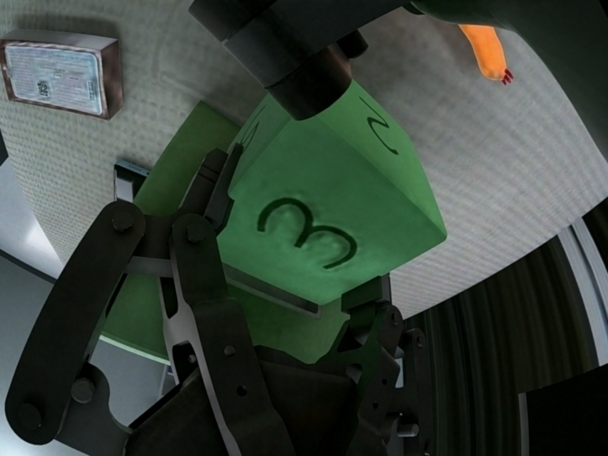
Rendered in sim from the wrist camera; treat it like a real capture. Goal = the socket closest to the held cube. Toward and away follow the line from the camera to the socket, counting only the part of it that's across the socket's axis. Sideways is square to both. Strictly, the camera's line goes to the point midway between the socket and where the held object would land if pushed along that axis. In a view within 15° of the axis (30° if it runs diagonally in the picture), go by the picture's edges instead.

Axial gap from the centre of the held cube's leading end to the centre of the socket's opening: 12.0 mm
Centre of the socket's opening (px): (274, 235)
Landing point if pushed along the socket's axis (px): (258, 232)
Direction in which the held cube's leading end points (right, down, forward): [-0.66, 0.46, 0.60]
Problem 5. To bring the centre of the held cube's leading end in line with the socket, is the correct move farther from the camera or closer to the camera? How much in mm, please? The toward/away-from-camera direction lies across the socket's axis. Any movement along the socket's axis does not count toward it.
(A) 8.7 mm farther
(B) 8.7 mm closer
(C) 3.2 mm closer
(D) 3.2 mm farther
A
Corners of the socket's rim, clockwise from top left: (234, 159), (322, 218), (317, 314), (197, 262)
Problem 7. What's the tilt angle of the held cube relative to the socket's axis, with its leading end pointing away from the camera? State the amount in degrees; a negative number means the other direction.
-1
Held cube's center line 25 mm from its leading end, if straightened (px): (304, 199)
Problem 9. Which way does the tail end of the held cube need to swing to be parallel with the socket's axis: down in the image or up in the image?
Down
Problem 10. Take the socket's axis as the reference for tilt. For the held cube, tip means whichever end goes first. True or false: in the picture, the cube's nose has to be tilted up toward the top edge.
True
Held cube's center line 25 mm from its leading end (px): (304, 196)
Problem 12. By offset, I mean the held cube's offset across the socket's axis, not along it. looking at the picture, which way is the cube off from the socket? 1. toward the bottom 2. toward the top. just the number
2
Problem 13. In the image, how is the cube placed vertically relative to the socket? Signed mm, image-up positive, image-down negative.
+6.3 mm
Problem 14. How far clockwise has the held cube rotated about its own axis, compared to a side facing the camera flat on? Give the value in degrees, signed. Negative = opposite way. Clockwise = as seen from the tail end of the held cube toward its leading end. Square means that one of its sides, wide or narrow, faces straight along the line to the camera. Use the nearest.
-30
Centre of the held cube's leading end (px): (271, 222)
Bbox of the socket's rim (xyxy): [197, 159, 322, 314]
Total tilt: 3°
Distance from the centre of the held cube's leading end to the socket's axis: 10.8 mm
